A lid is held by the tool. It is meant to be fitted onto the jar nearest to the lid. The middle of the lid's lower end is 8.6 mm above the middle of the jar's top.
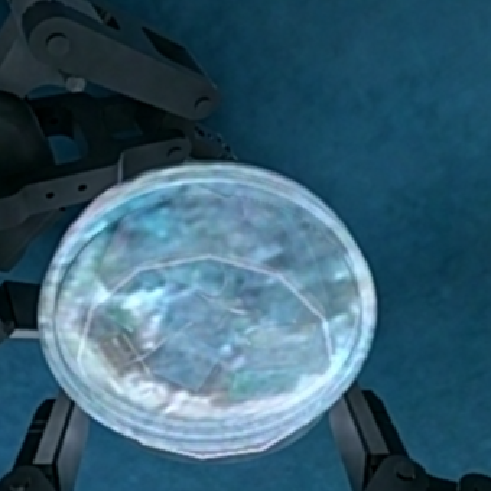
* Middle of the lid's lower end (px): [207, 308]
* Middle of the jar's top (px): [205, 366]
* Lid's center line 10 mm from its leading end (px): [208, 328]
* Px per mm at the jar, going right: 2.8
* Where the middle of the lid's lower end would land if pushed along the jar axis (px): [208, 292]

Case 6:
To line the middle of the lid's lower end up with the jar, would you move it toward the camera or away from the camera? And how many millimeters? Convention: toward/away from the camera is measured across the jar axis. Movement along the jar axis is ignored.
Away, 32.1 mm

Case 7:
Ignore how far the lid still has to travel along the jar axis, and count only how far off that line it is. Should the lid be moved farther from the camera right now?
Yes
